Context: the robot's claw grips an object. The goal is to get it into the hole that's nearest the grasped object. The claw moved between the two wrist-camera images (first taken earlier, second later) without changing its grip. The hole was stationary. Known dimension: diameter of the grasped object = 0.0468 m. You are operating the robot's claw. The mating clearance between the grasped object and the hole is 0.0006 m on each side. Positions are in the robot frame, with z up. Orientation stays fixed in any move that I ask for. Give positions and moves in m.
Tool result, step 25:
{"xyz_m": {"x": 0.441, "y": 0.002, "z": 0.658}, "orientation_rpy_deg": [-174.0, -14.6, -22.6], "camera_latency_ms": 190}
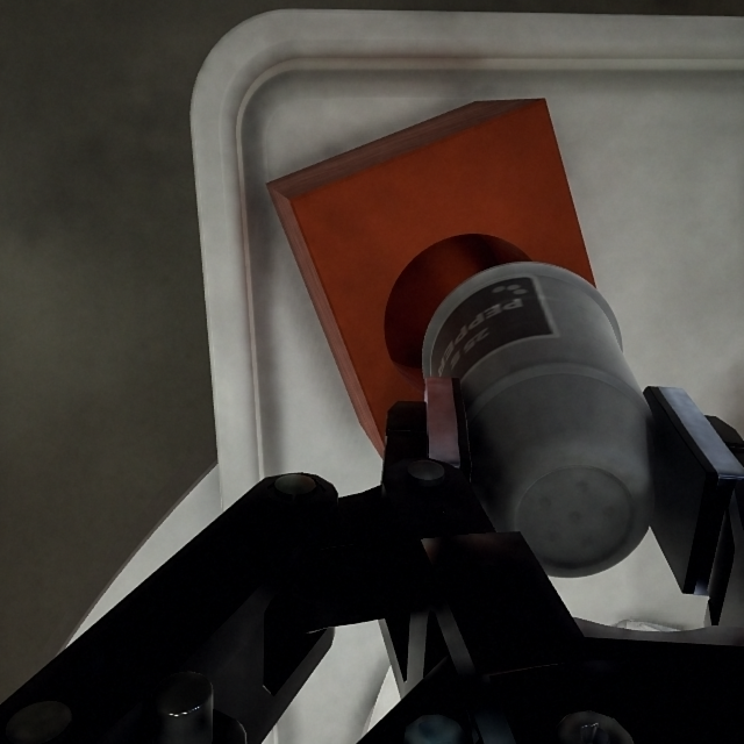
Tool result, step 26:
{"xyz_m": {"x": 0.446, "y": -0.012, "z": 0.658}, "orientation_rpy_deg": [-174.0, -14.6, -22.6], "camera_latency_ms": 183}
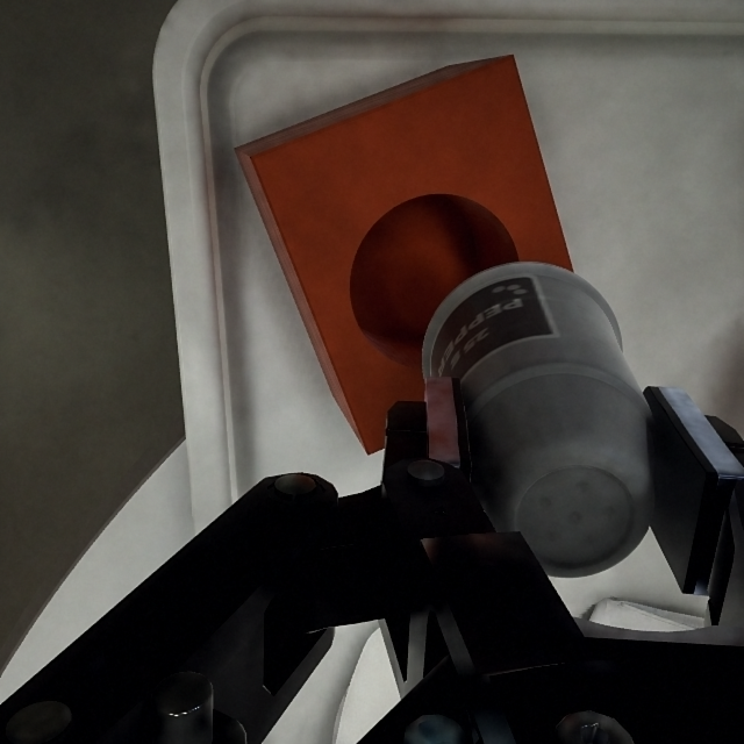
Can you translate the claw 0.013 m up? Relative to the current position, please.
{"x": 0.000, "y": 0.000, "z": 0.013}
